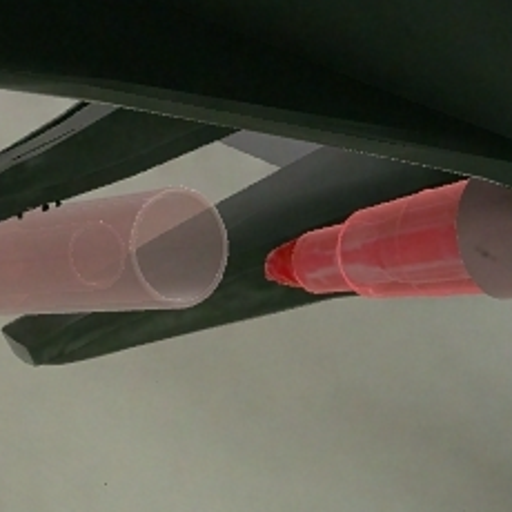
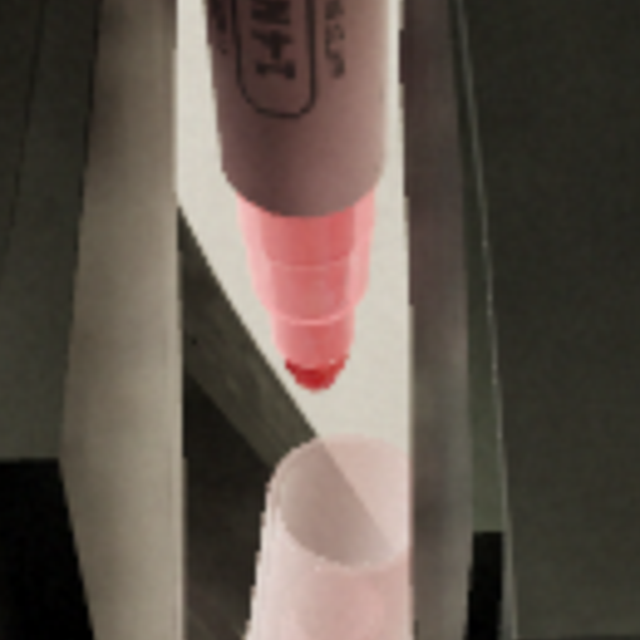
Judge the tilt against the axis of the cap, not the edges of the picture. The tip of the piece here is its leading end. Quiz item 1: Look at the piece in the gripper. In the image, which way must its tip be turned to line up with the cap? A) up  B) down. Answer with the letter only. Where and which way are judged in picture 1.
A
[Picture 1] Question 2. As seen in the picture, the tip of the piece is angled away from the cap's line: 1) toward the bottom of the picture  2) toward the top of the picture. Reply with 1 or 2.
1
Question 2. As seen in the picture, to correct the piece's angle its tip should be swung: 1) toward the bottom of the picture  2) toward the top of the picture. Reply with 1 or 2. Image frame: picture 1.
2
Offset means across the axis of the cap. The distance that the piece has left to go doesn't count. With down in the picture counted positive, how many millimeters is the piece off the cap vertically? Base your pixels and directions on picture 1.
3 mm
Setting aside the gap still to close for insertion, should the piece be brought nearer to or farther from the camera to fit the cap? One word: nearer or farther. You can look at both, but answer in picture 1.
nearer
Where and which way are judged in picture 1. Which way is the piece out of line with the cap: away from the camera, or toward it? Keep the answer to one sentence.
It is out of line away from the camera.
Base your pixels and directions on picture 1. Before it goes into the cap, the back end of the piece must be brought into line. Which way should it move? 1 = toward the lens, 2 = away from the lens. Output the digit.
1
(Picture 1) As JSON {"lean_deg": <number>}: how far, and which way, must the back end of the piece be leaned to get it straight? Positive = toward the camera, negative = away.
{"lean_deg": 5}
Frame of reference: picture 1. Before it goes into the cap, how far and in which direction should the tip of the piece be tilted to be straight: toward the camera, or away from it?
5° away from the camera
